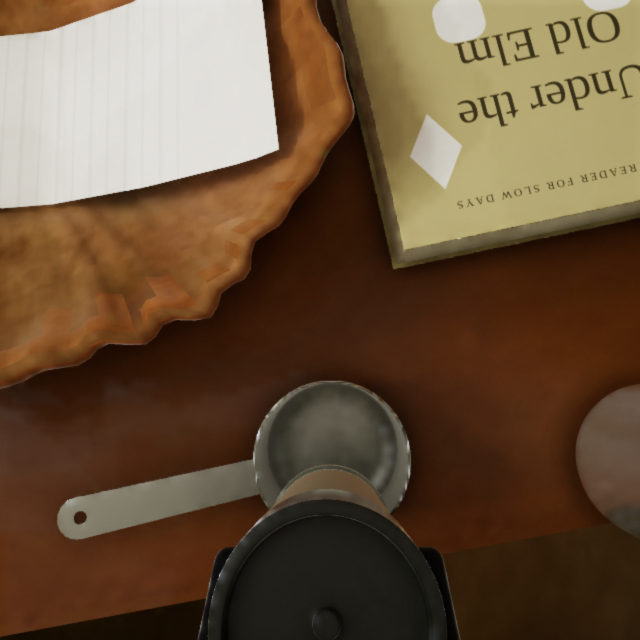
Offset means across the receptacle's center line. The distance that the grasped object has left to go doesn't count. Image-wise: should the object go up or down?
Up
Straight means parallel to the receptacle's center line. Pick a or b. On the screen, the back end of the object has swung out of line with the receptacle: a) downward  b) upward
b
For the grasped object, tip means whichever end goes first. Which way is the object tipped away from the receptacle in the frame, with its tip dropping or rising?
dropping
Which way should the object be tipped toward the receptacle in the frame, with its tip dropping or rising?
rising
